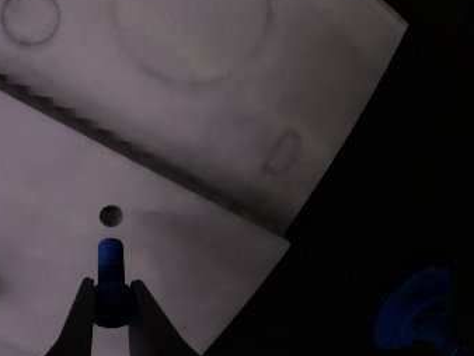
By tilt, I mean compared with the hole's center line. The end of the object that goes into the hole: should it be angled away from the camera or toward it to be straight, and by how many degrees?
Away from the camera, 14.9°
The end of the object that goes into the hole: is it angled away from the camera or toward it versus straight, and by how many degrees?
Toward the camera, 14.9°
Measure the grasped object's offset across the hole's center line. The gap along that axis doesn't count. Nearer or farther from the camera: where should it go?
farther
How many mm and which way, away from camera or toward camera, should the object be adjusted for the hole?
3.4 mm away from the camera.
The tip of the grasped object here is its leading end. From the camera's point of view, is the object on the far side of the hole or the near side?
The near side
